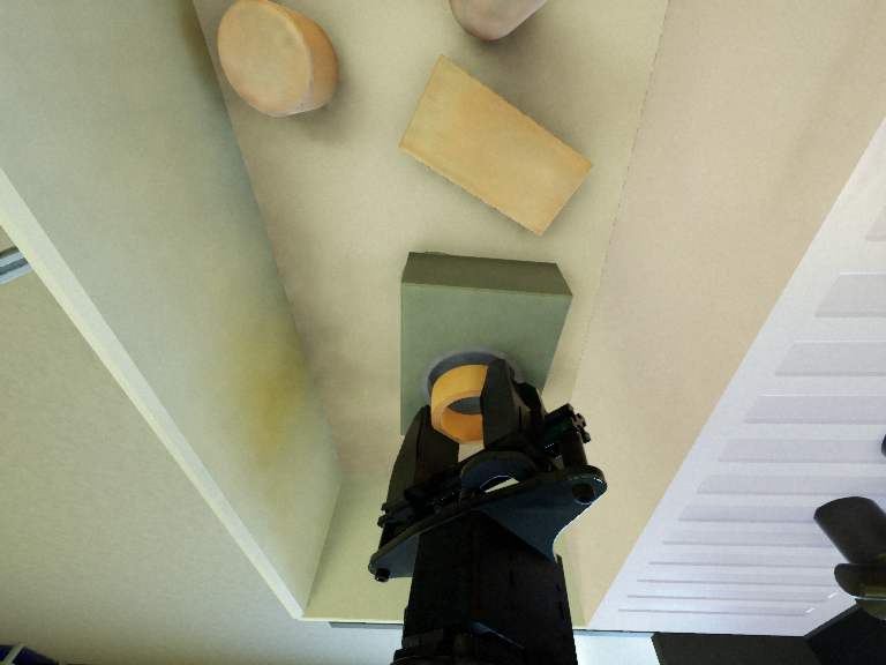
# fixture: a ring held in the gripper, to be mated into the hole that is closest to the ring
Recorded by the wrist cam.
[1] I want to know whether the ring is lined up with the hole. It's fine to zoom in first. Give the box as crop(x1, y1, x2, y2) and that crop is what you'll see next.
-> crop(390, 320, 540, 470)
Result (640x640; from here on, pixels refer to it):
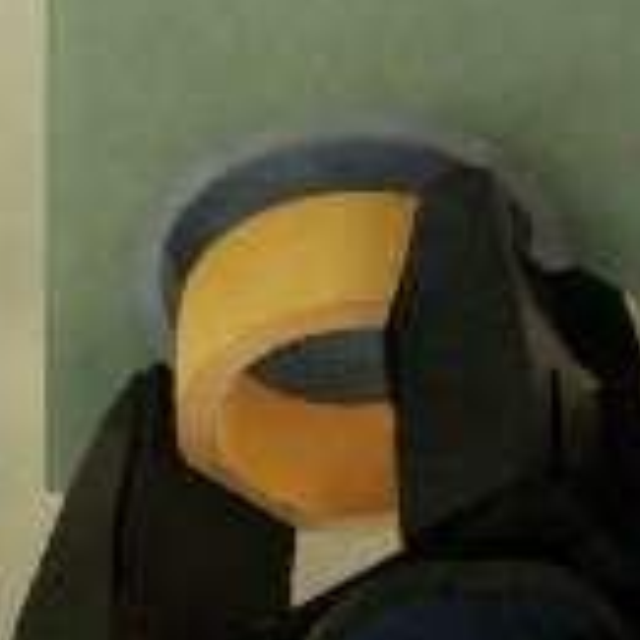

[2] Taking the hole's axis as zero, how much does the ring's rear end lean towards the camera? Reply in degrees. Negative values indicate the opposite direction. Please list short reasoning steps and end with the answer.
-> If it were straight, the ring would be seen about 45° from end-on
It's seen about 49° from end-on
Its rear end leans 49 - 45 = 4° away from the camera, so its leading end points towards the camera
Final answer: -4

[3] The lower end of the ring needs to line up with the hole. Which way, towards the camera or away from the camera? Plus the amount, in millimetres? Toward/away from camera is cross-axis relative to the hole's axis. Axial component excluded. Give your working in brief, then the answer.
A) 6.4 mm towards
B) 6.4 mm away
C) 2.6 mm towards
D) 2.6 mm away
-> Leading end at (354,317), hole at (350,286)
Gap along the axis ≈ 2.6 mm
Pushed straight in, it lands at (353,302)
Its miss has a component of 16.1 px away from the camera
Scale that way ≈ 6.22 px/mm
Offset = 16.1 / 6.22 = 2.6 mm
Final answer: C

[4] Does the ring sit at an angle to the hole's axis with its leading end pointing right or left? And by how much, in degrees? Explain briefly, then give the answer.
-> Leading end at (354,317)
10 mm back along its center line: (359,386)
If it were straight, that would be at (357,382)
The difference has a component of 1.9 px right
At about 9.06 px/mm, that's 1.9 / 9.06 = 0.2 mm
Its rear end leans asin(0.2 / 10) = 1° that way, so its leading end points left
Final answer: Left, 1°
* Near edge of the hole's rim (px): (343,135)
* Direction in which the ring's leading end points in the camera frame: [0.01, -0.63, 0.78]
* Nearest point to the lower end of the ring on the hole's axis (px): (351,301)
